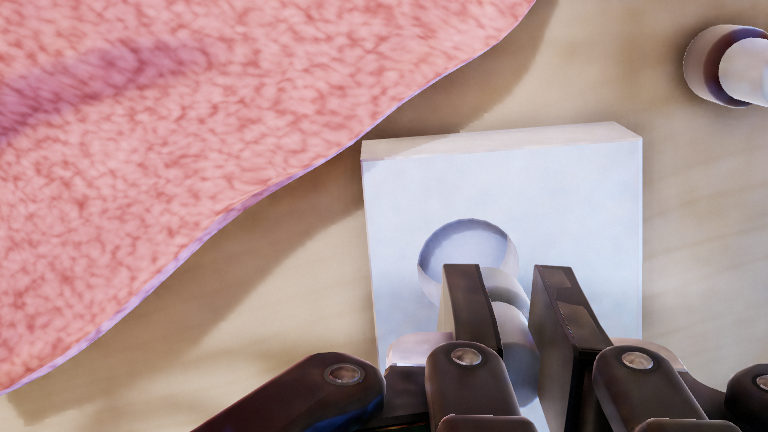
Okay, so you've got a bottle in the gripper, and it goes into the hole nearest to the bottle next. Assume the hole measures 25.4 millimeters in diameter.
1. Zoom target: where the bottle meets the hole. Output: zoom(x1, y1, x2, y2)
zoom(360, 142, 650, 432)
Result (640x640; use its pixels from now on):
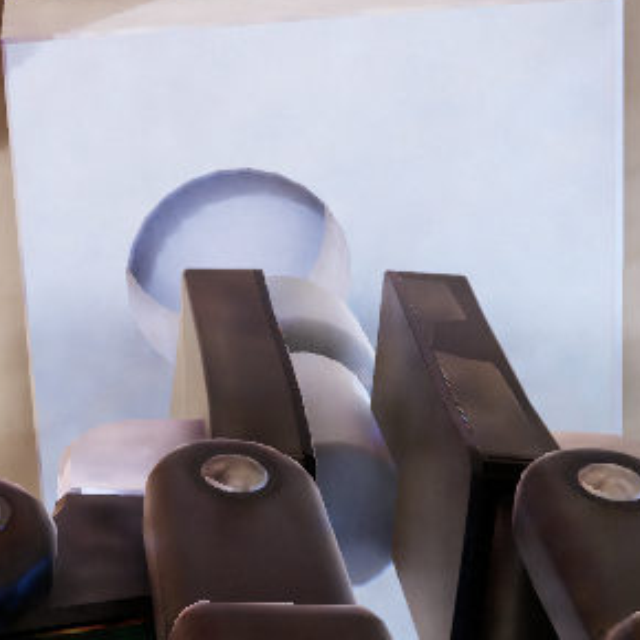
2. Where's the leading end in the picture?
(273, 359)
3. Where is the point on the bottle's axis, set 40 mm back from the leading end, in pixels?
(328, 512)
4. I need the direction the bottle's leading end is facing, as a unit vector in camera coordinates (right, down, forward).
[-0.01, -0.23, 0.97]
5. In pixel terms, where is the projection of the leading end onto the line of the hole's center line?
(248, 307)
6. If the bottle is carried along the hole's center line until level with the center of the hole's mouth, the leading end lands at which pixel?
(262, 326)
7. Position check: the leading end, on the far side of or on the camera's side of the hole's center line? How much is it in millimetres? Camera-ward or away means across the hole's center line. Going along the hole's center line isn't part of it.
Far side, 6.6 mm
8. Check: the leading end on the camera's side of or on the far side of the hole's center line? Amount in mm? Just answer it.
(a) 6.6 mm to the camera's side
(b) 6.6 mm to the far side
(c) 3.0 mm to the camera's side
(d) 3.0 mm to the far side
b
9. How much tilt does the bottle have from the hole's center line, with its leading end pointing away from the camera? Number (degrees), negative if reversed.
1
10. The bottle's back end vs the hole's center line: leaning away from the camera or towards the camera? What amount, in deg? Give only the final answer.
Towards, 1°
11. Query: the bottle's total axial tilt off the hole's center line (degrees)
1°
